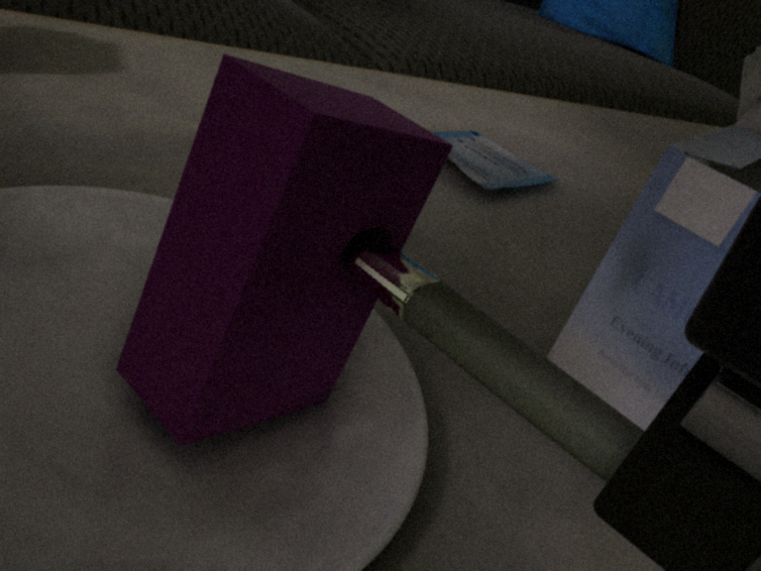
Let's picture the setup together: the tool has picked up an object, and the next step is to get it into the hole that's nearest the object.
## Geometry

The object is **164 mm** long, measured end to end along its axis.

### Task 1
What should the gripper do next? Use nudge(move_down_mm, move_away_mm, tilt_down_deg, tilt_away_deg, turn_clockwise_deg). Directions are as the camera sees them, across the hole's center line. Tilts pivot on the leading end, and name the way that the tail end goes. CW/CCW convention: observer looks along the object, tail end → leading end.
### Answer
nudge(-0.9, -1.5, -1, 0, 0)
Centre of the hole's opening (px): [367, 250]
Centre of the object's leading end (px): [371, 258]
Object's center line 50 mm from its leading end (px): [552, 404]
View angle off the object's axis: 60.4°
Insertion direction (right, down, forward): [-0.70, -0.54, 0.47]
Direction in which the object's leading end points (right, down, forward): [-0.68, -0.56, 0.46]
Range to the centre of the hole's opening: 14.6 cm
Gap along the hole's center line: 1.0 mm
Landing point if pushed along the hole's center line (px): [368, 256]
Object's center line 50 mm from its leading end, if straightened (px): [556, 399]
